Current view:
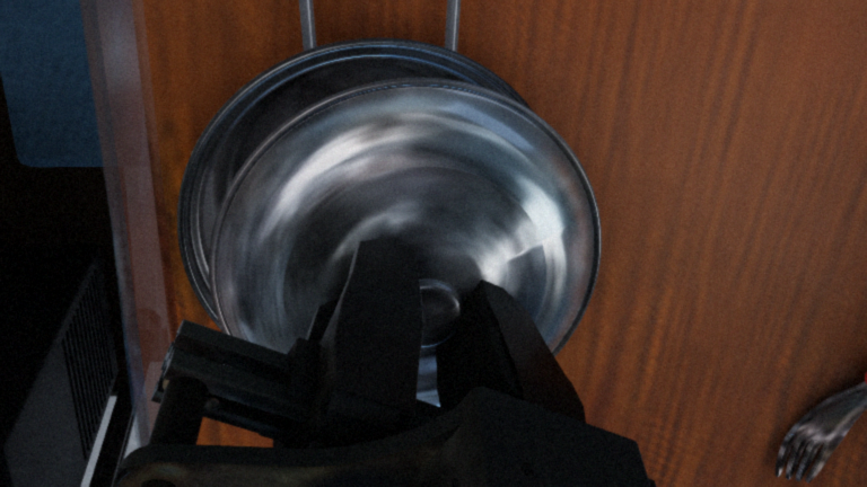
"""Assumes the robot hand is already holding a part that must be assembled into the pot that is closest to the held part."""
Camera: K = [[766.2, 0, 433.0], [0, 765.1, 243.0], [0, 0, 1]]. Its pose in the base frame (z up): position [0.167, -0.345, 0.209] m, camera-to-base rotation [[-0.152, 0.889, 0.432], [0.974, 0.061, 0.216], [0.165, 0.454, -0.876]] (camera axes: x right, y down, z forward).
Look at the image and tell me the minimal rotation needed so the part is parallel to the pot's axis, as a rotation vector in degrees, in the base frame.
[0, 1, 0]
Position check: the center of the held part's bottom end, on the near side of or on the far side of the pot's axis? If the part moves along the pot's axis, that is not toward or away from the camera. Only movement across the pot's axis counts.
far side
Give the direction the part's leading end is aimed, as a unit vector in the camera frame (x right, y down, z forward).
[-0.17, -0.44, 0.88]
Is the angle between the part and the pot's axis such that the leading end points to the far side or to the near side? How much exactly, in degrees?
far side, 0.6°
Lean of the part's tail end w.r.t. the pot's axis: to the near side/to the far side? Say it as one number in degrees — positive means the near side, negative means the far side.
0.6
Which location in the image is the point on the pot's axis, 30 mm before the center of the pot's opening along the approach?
(392, 292)
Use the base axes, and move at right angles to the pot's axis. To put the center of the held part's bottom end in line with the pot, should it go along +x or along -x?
-x
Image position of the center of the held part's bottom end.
(408, 268)
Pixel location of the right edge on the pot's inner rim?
(558, 187)
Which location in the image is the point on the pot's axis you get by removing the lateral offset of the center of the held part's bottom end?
(385, 259)
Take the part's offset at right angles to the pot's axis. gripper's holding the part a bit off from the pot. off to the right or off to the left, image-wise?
to the right
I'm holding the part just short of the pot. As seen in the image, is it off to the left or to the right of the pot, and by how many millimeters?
To the right, 5.0 mm
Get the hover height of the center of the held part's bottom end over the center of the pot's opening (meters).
0.0143 m
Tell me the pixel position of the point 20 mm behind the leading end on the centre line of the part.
(421, 310)
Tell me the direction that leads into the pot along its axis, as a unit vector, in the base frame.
[0.00, 0.00, -1.00]
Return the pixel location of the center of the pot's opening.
(378, 233)
